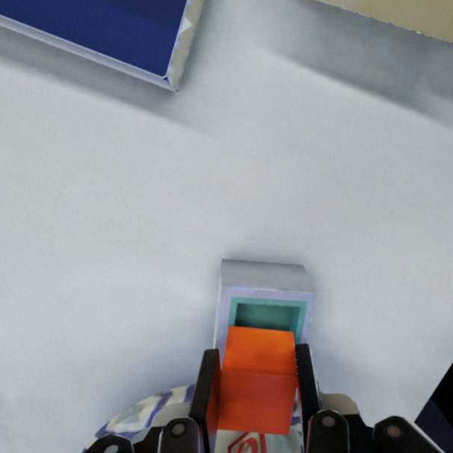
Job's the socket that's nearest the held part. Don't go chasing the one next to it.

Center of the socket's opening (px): (265,332)
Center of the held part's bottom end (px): (257,354)
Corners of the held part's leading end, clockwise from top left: (228,324), (293,331), (284,383), (223,377)
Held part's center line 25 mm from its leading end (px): (256,395)
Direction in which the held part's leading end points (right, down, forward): [-0.01, -0.28, 0.96]
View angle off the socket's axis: 34°
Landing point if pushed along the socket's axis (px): (256,344)
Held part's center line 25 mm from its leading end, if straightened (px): (262,394)
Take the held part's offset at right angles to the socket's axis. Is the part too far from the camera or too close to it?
Too far from the camera, by 6 mm.
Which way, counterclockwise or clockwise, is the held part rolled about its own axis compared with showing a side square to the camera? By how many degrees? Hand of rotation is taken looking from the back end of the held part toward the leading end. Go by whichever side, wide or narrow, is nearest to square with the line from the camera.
Clockwise, 5°
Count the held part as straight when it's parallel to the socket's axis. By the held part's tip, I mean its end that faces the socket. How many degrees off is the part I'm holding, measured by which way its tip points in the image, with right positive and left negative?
6°
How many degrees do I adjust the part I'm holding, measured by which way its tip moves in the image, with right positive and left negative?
-6°
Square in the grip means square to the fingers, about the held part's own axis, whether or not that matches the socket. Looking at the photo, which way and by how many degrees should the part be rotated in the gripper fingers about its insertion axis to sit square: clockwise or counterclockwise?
counterclockwise, 10°
